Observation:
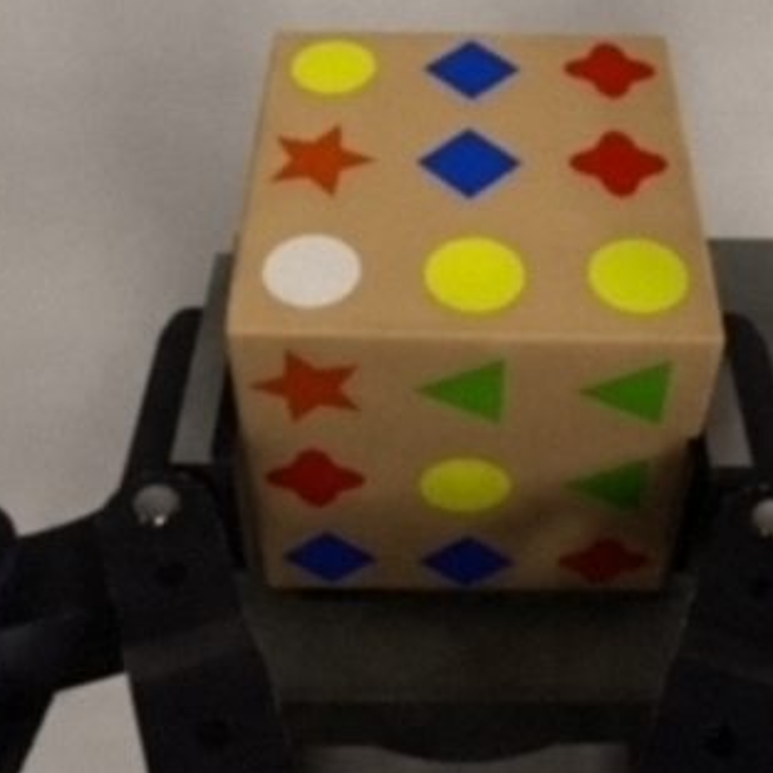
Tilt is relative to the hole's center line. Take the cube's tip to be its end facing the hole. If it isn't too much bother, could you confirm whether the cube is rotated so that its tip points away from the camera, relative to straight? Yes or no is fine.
Yes

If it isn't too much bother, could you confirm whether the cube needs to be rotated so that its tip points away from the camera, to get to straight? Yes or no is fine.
No

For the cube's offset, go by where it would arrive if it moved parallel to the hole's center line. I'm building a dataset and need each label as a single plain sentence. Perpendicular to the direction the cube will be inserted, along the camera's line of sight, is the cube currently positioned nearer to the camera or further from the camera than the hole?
It is positioned nearer to the camera.

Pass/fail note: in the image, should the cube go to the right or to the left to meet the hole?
To the right
